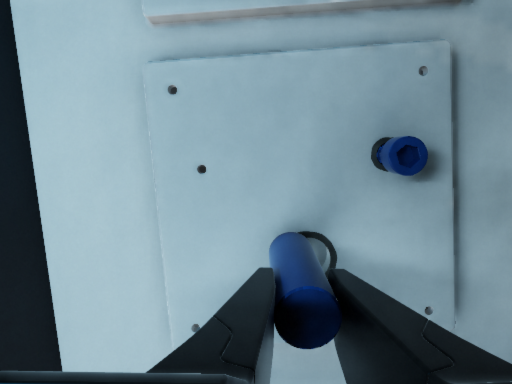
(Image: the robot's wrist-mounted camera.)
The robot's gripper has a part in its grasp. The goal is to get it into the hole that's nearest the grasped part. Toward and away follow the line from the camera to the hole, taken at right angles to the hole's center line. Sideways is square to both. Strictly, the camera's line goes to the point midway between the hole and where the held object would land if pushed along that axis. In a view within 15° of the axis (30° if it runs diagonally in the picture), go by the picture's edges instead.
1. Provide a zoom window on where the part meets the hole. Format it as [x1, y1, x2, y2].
[200, 180, 360, 340]
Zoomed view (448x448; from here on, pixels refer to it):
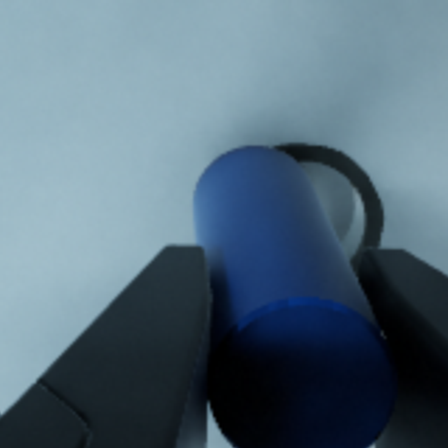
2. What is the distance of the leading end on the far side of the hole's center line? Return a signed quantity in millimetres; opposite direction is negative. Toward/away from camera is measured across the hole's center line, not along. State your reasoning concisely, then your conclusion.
Leading end at [253, 203], hole at [302, 223]
Gap along the axis ≈ 4.6 mm
Pushed straight in, it lands at [250, 194]
Its miss has a component of 47.5 px closer to the camera
Scale that way ≈ 7.21 px/mm
Offset = 47.5 / 7.21 = 6.6 mm
Answer: -6.6
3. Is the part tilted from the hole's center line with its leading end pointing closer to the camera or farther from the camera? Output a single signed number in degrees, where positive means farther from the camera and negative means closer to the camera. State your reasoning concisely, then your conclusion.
If it were straight, the part would be seen about 17° from end-on
It's seen about 19° from end-on
Its back end leans 19 - 17 = 2° farther from the camera, so its leading end points closer to the camera
Answer: -2
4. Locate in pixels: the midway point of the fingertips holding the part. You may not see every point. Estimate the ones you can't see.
[264, 296]
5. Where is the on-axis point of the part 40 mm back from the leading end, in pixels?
[291, 339]
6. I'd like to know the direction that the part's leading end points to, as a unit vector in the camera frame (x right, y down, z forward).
[0.01, -0.15, 0.99]
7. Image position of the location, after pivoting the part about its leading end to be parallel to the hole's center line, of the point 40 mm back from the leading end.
[298, 322]
